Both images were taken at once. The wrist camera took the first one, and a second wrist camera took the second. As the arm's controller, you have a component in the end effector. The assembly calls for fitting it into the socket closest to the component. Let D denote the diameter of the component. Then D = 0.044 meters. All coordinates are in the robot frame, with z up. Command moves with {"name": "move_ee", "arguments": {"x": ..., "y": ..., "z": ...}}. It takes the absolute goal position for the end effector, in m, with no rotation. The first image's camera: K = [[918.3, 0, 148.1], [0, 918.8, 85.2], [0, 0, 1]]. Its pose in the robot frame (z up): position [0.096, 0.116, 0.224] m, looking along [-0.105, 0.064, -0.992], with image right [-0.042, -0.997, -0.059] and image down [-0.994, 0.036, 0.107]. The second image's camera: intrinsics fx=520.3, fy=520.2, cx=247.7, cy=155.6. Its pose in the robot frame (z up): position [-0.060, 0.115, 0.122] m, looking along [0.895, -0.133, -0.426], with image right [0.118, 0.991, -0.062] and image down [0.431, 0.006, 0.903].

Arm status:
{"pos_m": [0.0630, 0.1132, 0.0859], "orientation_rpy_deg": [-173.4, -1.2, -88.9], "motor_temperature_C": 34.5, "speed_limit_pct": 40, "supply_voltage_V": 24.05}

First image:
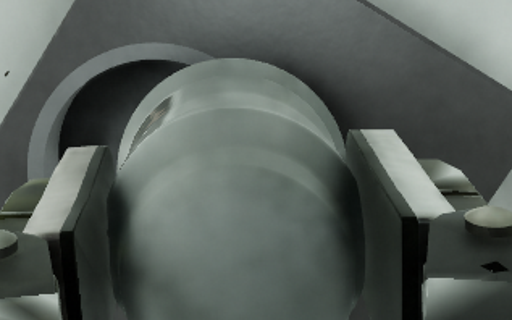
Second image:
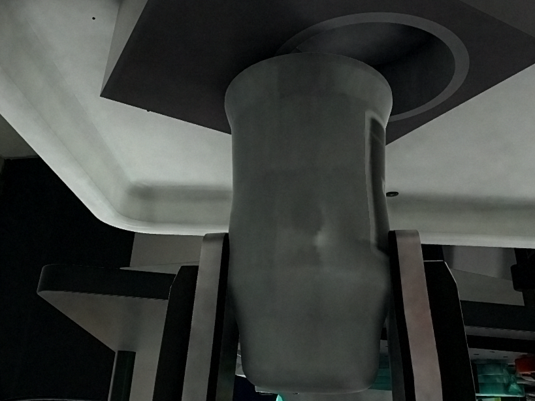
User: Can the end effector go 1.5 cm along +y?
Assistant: {"name": "move_ee", "arguments": {"x": 0.0630, "y": 0.1282, "z": 0.0859}}

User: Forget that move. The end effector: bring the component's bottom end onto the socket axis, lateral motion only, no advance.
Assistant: {"name": "move_ee", "arguments": {"x": 0.0621, "y": 0.1286, "z": 0.0859}}
